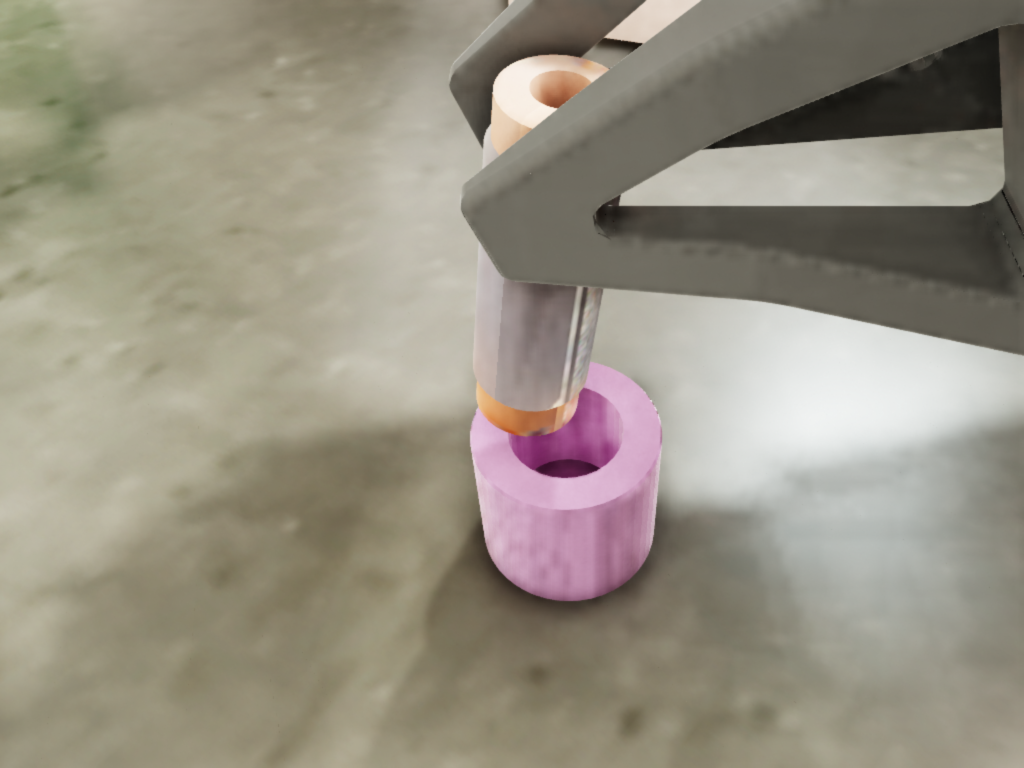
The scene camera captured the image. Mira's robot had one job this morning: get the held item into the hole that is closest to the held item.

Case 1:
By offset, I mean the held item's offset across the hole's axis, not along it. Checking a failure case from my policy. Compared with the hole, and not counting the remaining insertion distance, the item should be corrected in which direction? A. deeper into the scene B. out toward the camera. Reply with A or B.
A
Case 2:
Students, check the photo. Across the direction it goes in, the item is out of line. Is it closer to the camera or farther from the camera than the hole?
Closer
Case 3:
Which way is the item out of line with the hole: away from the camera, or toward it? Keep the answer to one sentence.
It is out of line toward the camera.
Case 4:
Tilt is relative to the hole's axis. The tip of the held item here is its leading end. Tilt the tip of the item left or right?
Right
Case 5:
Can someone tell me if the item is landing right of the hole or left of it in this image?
It's landing left of it.
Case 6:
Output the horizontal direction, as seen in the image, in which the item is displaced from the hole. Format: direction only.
left
